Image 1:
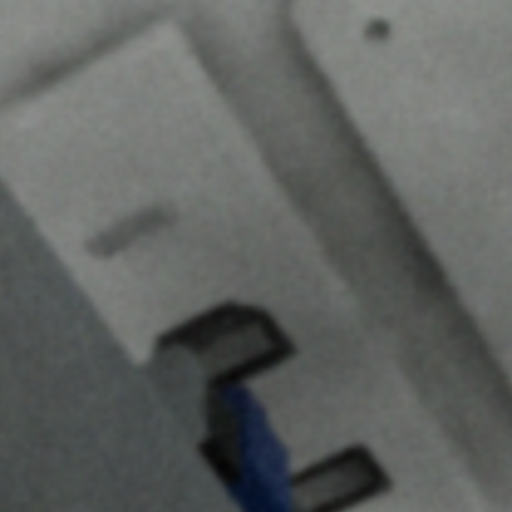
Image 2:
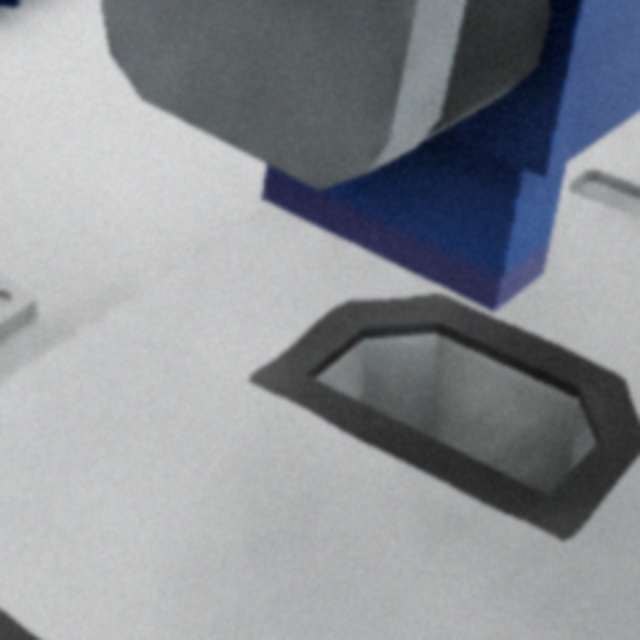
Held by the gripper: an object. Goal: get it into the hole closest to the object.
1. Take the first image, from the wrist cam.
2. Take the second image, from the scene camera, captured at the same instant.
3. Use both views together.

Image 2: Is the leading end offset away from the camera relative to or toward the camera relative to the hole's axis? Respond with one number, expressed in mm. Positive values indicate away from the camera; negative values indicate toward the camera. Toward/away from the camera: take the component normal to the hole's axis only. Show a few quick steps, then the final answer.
Image 2: leading end at (409, 229), hole at (465, 392)
Image 1: leading end at (211, 419), hole at (216, 351)
Let g be the gap along the axis, d the offset away from image 2's camera, and s the offset to the right in image 2
s ≈ -4.1 mm
In image 2 it looks 9.3 mm out along the axis: 0.78 g + 0.62 d + 0.01 s = 9.3
In image 1 it looks -0.5 mm across the axis (right is positive): -0.91 d + 0.41 s = -0.5
Solving: g = 13.0 mm, d = -1.3 mm
Final answer: -1.3

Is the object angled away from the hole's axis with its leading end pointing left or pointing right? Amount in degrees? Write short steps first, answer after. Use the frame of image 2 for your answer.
Leading end at (409, 229)
10 mm back along its center line: (435, 82)
If it were straight, that would be at (416, 85)
The difference has a component of 19.1 px right
At about 17.08 px/mm, that's 19.1 / 17.08 = 1.1 mm
Its back end leans asin(1.1 / 10) = 6° that way, so its leading end points left
Final answer: left, 6°

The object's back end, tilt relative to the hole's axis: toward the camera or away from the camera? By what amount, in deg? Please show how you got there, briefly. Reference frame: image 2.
If it were straight, the object would be seen about 56° from end-on
It's seen about 60° from end-on
Its back end leans 60 - 56 = 4° away from the camera, so its leading end points toward the camera
Final answer: away, 4°
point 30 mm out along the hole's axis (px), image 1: (212, 471)
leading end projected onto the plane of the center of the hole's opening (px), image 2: (401, 401)
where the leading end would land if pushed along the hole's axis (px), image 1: (212, 371)

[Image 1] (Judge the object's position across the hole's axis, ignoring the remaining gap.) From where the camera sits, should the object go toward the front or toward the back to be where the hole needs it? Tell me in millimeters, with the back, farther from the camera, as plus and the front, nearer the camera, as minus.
-4.3 mm

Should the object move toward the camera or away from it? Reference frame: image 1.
toward
